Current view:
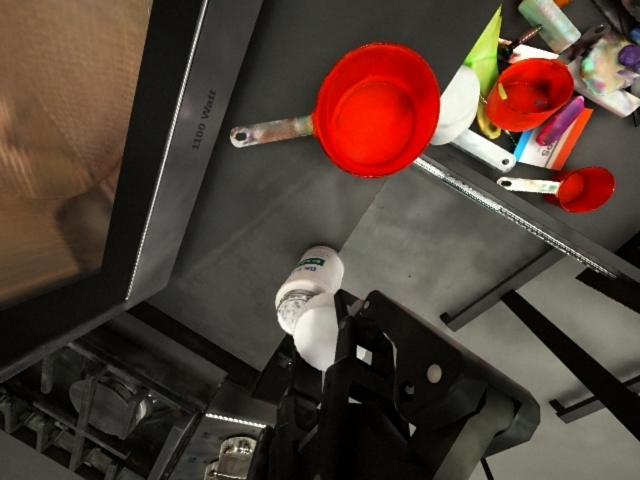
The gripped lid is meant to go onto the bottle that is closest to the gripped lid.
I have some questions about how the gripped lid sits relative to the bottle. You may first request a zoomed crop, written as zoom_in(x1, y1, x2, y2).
zoom_in(250, 210, 460, 420)
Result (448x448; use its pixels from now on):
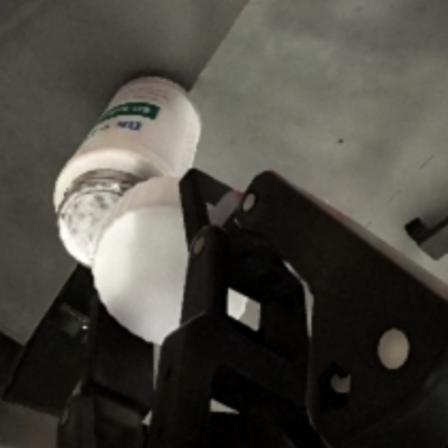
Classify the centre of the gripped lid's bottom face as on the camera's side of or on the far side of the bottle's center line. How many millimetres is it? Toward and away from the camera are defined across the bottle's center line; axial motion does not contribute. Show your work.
Leading end at (176, 244), bottle at (106, 230)
Gap along the axis ≈ 6.4 mm
Pushed straight on, it lands at (179, 233)
Its miss has a component of 22.7 px towards the camera
Scale that way ≈ 2.25 px/mm
Offset = 22.7 / 2.25 = 10.1 mm
So: camera's side, 10.1 mm
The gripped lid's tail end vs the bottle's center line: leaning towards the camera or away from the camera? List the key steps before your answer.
If it were straight, the gripped lid would be seen about 39° from end-on
It's seen about 32° from end-on
Its tail end leans 39 - 32 = 7° towards the camera, so its leading end points away from the camera
So: towards
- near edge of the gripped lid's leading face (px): (200, 180)
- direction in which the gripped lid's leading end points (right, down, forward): [0.19, -0.18, 0.97]
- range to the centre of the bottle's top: 19.3 cm
